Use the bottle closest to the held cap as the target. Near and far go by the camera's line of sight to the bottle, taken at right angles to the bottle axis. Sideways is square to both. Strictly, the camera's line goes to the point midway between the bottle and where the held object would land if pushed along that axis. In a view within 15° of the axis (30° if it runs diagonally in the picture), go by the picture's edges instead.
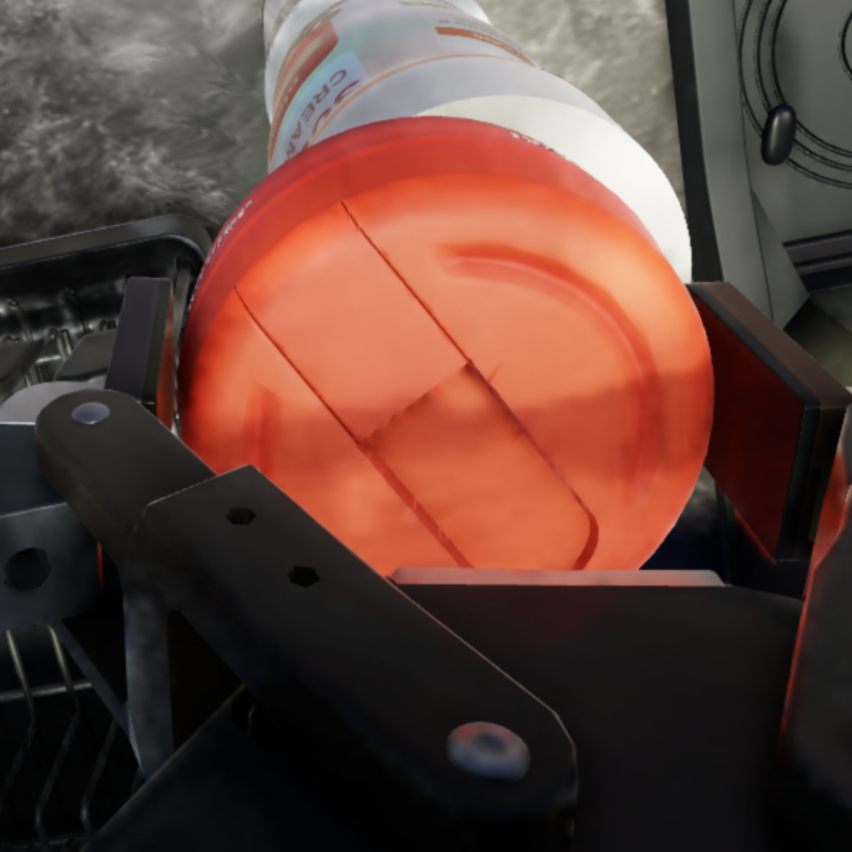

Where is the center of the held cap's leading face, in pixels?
(413, 345)
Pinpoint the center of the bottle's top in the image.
(488, 296)
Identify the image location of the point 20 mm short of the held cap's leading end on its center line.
(436, 405)
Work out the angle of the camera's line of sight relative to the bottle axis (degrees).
25
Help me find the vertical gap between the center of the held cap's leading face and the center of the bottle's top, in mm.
8.1
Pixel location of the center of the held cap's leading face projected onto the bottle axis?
(499, 315)
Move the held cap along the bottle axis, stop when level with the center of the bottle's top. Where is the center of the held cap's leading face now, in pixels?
(406, 324)
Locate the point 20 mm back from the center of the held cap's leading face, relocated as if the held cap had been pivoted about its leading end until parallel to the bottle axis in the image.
(433, 404)
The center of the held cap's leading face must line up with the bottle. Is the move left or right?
right
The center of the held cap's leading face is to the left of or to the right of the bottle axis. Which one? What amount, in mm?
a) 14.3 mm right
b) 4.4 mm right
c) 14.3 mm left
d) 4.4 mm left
c
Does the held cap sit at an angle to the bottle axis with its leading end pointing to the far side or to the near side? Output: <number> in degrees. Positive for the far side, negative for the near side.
-1
